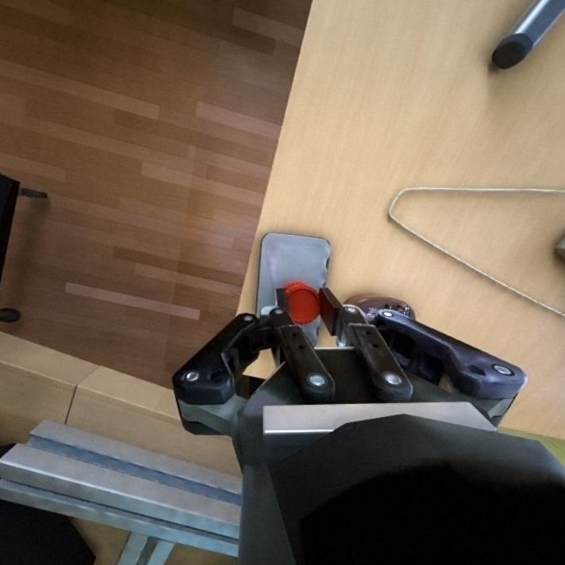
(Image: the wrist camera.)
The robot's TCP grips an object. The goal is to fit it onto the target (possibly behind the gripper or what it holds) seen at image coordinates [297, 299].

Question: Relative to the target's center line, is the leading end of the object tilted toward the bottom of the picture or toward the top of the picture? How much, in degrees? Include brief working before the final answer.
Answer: Leading end at (300, 303)
10 mm back along its center line: (302, 305)
If it were straight, that would be at (303, 307)
The difference has a component of 1.8 px toward the top of the picture
At about 1.23 px/mm, that's 1.8 / 1.23 = 1.5 mm
Its rear end leans asin(1.5 / 10) = 9° that way, so its leading end points toward the bottom of the picture
Answer: down, 9 degrees
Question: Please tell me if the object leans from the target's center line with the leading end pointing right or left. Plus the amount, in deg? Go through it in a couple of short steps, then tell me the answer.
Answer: Leading end at (300, 303)
10 mm back along its center line: (302, 305)
If it were straight, that would be at (303, 307)
The difference has a component of 0.7 px left
At about 1.28 px/mm, that's 0.7 / 1.28 = 0.5 mm
Its rear end leans asin(0.5 / 10) = 3° that way, so its leading end points right
Answer: right, 3 degrees
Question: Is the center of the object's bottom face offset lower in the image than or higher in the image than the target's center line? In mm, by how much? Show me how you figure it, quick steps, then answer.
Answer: Leading end at (300, 303), target at (297, 299)
Gap along the axis ≈ 18.2 mm
Pushed straight on, it lands at (296, 298)
Its miss has a component of 1.5 px toward the top of the picture
Scale that way ≈ 1.06 px/mm
Offset = 1.5 / 1.06 = 1.4 mm
Answer: higher, 1.4 mm
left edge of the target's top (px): (279, 299)
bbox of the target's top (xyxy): [279, 282, 314, 316]
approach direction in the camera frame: [-0.04, -0.23, 0.97]
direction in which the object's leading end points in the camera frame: [0.02, -0.09, 1.00]
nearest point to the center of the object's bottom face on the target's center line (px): (301, 305)
